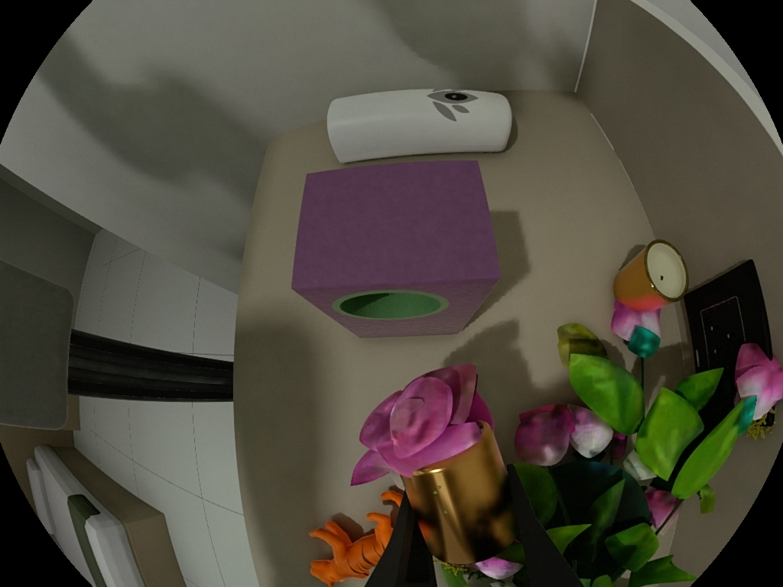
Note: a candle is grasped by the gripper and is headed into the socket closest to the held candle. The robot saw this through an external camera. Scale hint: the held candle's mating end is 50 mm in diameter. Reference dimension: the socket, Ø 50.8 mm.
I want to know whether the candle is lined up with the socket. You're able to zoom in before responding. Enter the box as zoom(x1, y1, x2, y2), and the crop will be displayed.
zoom(270, 167, 690, 587)
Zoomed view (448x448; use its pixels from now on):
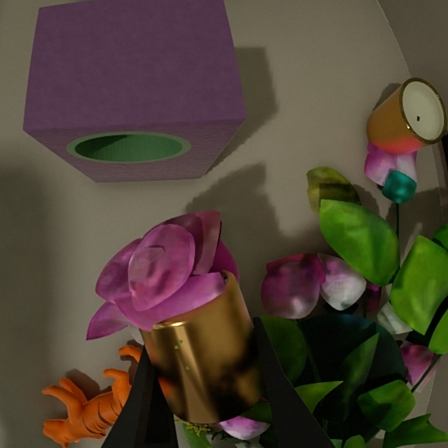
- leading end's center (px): [183, 291]
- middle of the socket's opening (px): [128, 150]
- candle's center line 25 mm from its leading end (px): [198, 334]
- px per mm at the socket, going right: 2.1
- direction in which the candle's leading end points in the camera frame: [-0.33, -0.94, 0.12]
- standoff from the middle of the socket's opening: 65.4 mm
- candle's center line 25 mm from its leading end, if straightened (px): [183, 342]
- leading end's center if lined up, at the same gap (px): [131, 290]
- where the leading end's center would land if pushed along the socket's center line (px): [177, 146]
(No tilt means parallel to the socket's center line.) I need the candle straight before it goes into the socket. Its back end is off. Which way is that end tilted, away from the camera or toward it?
Away from the camera.
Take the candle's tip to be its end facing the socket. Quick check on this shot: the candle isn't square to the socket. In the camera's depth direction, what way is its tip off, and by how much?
Toward the camera, 11°
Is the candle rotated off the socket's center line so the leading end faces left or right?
left
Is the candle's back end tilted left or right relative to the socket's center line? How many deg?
17 degrees right
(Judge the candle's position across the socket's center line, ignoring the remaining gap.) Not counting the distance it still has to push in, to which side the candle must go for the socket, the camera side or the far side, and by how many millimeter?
To the far side, 4.1 mm.
